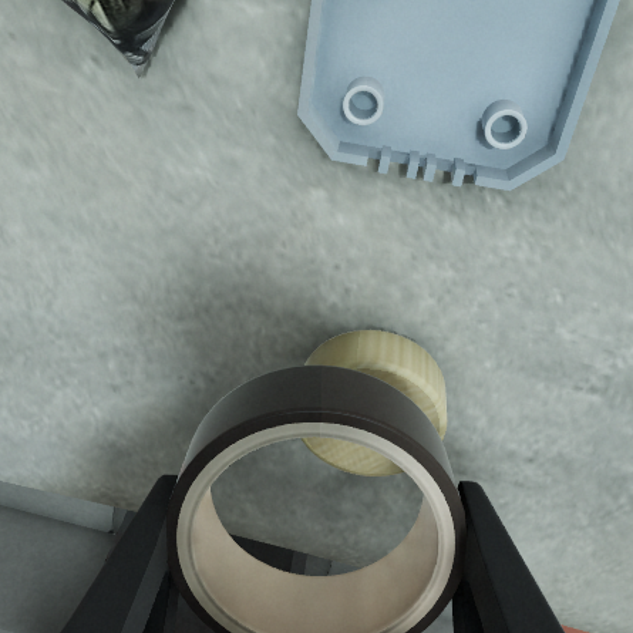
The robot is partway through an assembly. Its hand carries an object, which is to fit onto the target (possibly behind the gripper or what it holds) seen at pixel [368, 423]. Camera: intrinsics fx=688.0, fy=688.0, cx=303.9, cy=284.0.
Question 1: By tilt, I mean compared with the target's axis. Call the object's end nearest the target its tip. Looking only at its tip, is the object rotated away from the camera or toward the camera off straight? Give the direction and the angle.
Away from the camera, 14.9°
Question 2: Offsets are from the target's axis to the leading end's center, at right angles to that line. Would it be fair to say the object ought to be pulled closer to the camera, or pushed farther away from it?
pushed
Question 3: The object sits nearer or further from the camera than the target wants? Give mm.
Nearer, 2 mm.
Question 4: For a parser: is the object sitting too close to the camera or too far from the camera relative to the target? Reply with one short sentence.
It is too close to the camera.
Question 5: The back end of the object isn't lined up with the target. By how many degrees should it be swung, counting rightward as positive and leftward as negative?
-4.9°
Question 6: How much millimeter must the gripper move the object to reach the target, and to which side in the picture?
9 mm to the right
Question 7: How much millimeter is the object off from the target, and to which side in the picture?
9 mm to the left
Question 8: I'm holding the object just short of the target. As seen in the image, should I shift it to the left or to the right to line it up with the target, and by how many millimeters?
To the right, 9 mm
